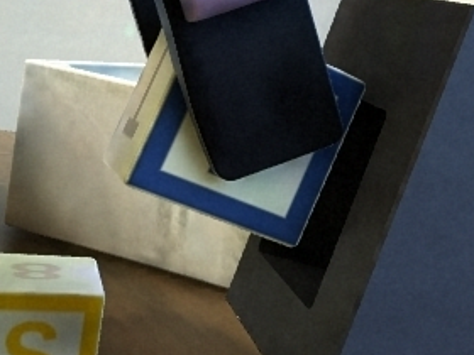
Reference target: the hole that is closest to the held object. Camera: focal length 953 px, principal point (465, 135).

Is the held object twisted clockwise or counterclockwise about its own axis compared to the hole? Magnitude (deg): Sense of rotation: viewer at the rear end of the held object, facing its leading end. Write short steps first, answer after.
Across its leading end, its midline runs from (272, 233) to (340, 79)
Matched to the hole, that would run from (270, 231) to (342, 79)
So it's rolled about 5° counterclockwise
So: Counterclockwise, 5°

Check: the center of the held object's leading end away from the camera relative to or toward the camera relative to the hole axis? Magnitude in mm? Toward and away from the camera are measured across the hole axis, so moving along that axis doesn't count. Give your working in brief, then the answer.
Leading end at (306, 155), hole at (316, 187)
Gap along the axis ≈ 3.0 mm
Pushed straight in, it lands at (321, 160)
Its miss has a component of 4.0 px away from the camera
Scale that way ≈ 2.01 px/mm
Offset = 4.0 / 2.01 = 2.0 mm
So: Away, 2.0 mm

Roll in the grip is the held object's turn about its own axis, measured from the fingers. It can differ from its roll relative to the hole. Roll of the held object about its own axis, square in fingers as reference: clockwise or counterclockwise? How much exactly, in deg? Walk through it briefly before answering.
Across its leading end, its midline runs from (272, 233) to (340, 79)
Square in the fingers, that would run from (270, 231) to (342, 79)
So it's rolled about 5° counterclockwise
So: Counterclockwise, 5°

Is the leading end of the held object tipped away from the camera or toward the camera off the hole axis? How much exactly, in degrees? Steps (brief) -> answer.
If it were straight, the held object would be seen about 70° from end-on
It's seen about 71° from end-on
Its rear end leans 71 - 70 = 1° away from the camera, so its leading end points toward the camera
So: Toward, 1°

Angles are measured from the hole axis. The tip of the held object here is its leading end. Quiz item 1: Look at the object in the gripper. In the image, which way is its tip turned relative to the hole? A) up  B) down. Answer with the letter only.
B

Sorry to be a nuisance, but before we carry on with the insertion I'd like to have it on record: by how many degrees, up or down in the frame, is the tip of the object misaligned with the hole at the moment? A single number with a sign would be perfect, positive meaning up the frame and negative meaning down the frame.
-4°

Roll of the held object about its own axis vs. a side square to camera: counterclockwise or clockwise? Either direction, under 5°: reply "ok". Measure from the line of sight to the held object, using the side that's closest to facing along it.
ok

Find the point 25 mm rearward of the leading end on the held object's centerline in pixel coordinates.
(177, 100)

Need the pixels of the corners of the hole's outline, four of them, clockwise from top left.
(322, 82), (388, 111), (310, 312), (257, 249)

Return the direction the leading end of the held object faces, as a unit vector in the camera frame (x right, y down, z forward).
[0.80, 0.39, 0.46]

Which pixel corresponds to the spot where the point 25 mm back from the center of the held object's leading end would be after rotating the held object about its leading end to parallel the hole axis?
(173, 111)
